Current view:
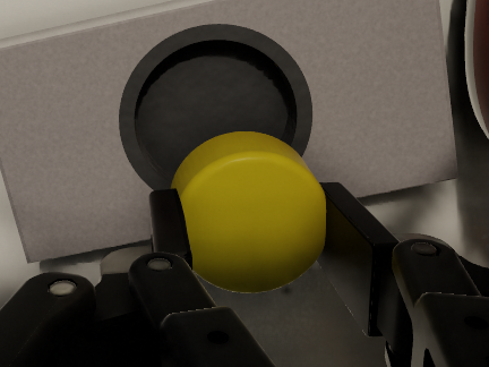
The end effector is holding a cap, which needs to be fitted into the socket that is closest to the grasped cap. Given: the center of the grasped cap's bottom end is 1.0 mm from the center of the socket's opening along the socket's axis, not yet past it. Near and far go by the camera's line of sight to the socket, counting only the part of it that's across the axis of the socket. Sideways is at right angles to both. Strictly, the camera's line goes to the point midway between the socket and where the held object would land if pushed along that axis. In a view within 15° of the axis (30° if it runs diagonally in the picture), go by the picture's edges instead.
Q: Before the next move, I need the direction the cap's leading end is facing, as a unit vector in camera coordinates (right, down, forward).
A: [0.02, -0.27, 0.96]

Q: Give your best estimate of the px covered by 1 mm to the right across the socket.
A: 3.7

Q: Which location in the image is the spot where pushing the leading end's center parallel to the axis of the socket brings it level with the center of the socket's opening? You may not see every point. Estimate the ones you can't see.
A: x=240, y=197

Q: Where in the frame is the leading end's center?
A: x=241, y=199

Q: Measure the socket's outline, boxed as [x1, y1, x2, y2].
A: [134, 39, 296, 196]

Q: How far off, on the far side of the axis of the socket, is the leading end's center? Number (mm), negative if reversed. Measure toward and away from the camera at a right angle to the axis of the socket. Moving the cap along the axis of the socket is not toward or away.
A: 24

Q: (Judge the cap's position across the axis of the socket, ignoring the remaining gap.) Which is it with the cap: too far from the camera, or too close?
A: Too far from the camera, 24 mm.

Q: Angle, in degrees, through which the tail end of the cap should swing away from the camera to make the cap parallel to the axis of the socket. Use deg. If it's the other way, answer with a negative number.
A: -1

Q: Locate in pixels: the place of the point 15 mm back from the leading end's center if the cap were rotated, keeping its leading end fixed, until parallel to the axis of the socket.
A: x=250, y=223

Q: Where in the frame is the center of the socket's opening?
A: x=215, y=120

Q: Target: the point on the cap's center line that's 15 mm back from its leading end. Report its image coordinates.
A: x=250, y=224

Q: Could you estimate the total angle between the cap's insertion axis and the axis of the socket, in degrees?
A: 2°
